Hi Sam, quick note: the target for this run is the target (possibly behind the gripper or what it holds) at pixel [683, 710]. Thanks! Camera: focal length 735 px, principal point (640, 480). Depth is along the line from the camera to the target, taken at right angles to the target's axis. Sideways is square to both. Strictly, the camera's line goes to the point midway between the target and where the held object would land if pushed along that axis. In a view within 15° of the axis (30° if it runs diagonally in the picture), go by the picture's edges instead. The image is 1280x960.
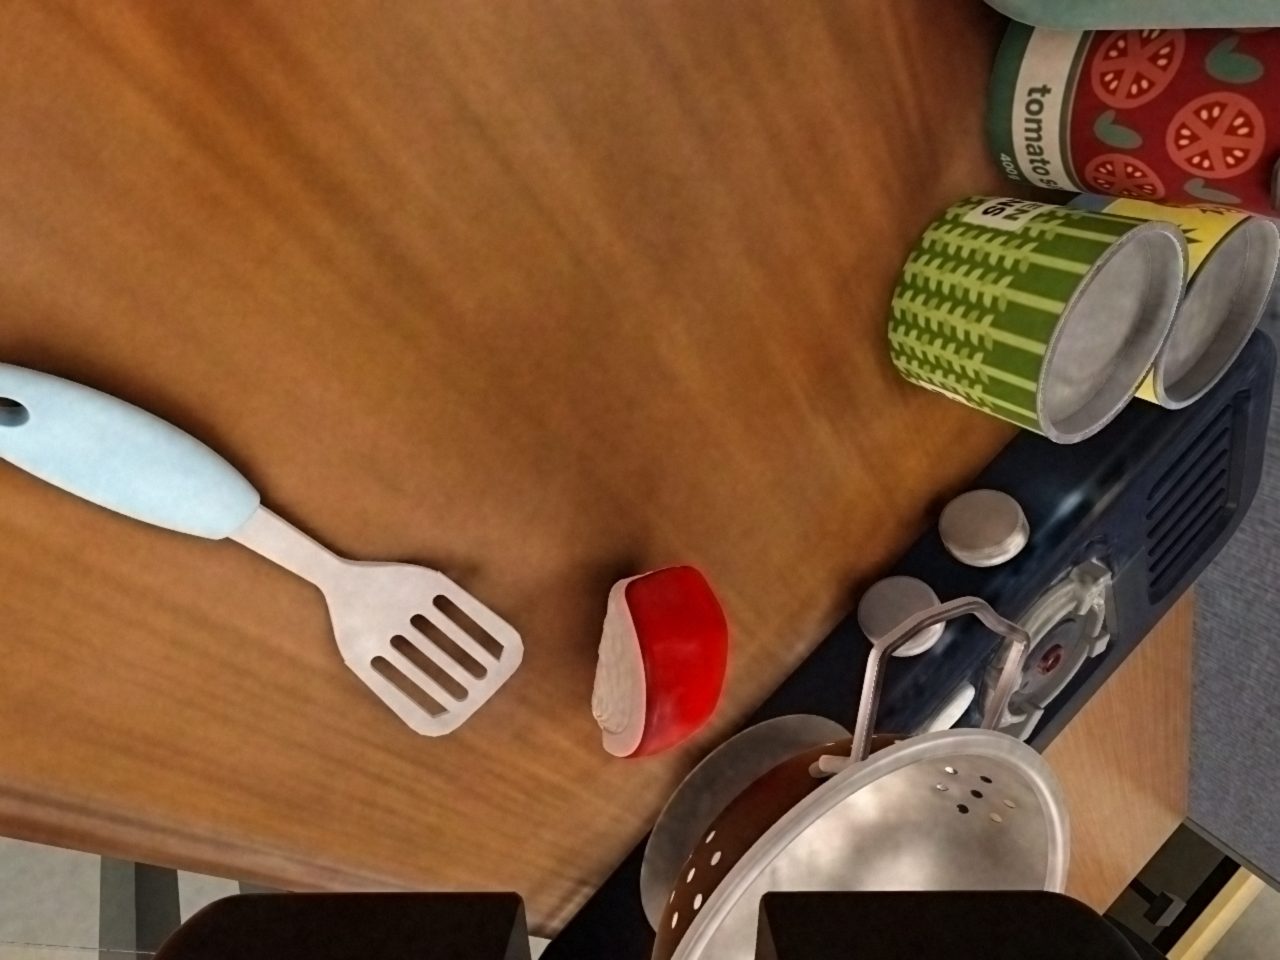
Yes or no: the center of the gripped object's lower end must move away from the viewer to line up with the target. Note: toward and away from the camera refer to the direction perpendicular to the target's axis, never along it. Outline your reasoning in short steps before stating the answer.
Leading end at (760, 834), target at (683, 710)
Gap along the axis ≈ 38.8 mm
Pushed straight on, it lands at (665, 718)
Its miss has a component of 6.4 px toward the viewer
Scale that way ≈ 2.14 px/mm
Offset = 6.4 / 2.14 = 3.0 mm
=> yes

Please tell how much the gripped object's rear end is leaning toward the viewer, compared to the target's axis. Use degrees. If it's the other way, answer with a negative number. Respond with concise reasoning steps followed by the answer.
Leading end at (760, 834)
10 mm back along its center line: (787, 866)
If it were straight, that would be at (790, 871)
The difference has a component of 4.3 px toward the viewer
At about 1.85 px/mm, that's 4.3 / 1.85 = 2.3 mm
Its rear end leans asin(2.3 / 10) = 13° that way, so its leading end points away from the viewer
=> 13

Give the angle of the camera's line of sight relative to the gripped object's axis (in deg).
53°

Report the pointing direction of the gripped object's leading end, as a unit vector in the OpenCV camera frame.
[-0.43, -0.26, 0.86]

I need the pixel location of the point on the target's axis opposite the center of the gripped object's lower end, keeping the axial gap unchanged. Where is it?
(780, 823)
